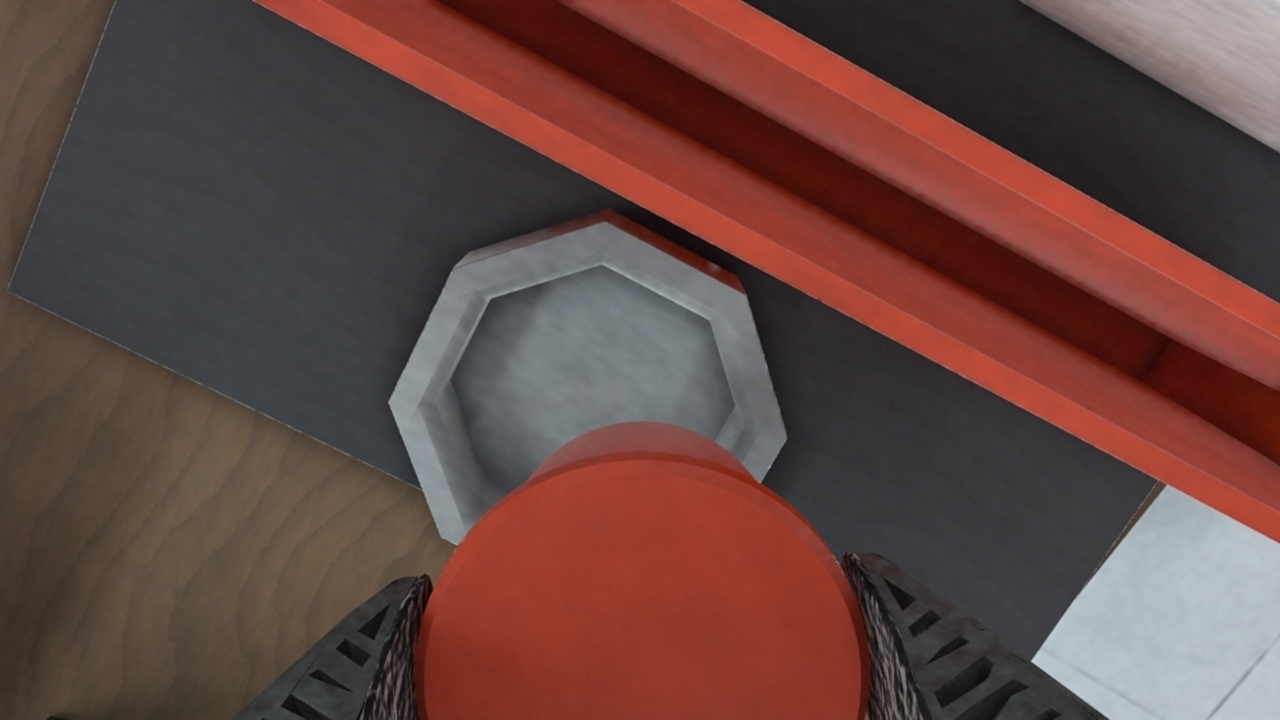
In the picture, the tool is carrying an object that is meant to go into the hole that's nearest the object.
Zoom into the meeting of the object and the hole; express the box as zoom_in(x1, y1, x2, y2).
zoom_in(190, 50, 860, 720)
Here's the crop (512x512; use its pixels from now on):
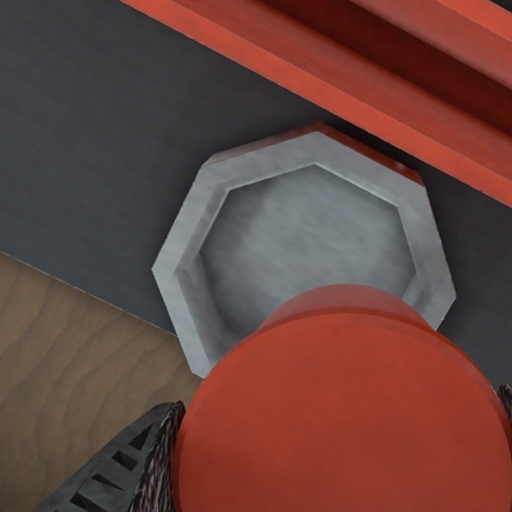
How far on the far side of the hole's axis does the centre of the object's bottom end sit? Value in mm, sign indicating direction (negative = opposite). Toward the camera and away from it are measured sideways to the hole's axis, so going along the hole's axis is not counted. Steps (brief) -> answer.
Leading end at (345, 383), hole at (303, 282)
Gap along the axis ≈ 30.2 mm
Pushed straight in, it lands at (345, 315)
Its miss has a component of 28.9 px farther from the camera
Scale that way ≈ 4.93 px/mm
Offset = 28.9 / 4.93 = 5.9 mm
Answer: 5.9
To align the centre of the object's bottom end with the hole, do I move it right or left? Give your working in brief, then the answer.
Leading end at (345, 383), hole at (303, 282)
Gap along the axis ≈ 30.2 mm
Pushed straight in, it lands at (345, 315)
Its miss has a component of 44.3 px right
Scale that way ≈ 5.22 px/mm
Offset = 44.3 / 5.22 = 8.5 mm
Answer: left
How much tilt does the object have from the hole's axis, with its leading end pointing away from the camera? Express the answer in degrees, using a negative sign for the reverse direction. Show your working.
If it were straight, the object would be seen about 26° from end-on
It's seen about 20° from end-on
Its tail end leans 26 - 20 = 6° closer to the camera, so its leading end points farther from the camera
Answer: 6
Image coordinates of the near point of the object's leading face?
(354, 282)
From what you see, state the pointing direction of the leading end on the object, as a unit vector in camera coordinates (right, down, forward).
[0.00, -0.16, 0.99]
